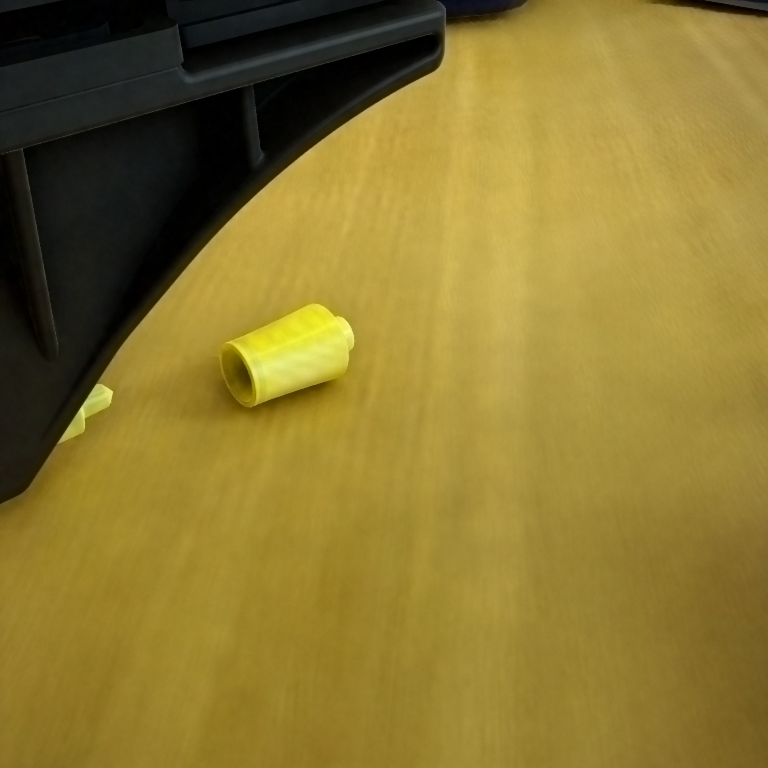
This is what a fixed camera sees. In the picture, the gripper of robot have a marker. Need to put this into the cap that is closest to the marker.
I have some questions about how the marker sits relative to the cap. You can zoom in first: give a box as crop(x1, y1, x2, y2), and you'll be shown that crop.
crop(90, 240, 310, 460)
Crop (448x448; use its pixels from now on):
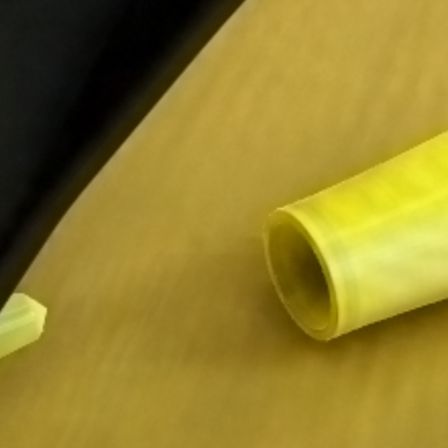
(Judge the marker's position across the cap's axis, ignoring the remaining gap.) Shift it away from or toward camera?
Toward
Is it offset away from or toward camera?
Away
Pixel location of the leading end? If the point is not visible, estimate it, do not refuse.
[47, 308]
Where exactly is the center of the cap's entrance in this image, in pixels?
[299, 276]
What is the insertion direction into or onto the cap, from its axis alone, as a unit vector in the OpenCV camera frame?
[0.77, -0.35, 0.54]
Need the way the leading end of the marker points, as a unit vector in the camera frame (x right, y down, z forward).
[0.76, -0.35, 0.56]
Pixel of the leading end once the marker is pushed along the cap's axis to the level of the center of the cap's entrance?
[261, 227]
